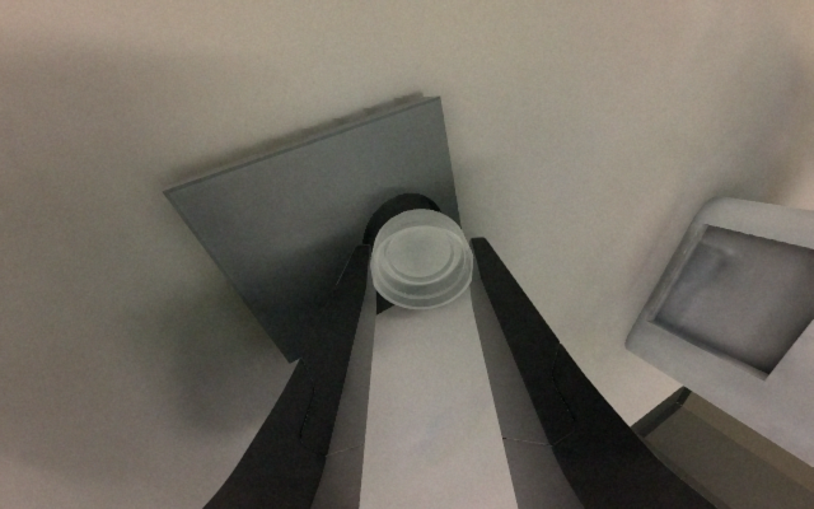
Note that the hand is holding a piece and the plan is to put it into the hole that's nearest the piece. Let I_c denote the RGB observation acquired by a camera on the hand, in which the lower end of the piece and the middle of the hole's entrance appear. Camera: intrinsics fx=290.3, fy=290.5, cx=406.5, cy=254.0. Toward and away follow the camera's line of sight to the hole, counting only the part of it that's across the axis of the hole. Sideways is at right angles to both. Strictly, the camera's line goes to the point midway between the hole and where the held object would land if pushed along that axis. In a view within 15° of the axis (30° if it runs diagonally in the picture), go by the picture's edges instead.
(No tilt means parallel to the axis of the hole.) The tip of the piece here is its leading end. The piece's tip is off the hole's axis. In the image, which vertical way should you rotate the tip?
Down
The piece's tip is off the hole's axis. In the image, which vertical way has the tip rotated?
Up
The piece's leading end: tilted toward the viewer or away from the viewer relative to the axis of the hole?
away
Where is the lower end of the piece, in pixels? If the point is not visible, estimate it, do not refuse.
(419, 249)
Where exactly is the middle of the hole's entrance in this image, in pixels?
(406, 238)
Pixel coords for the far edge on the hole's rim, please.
(433, 259)
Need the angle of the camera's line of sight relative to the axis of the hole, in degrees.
35
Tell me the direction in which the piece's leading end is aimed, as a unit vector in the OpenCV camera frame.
[-0.02, -0.56, 0.83]
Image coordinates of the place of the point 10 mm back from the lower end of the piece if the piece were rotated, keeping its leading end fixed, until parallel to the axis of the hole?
(436, 262)
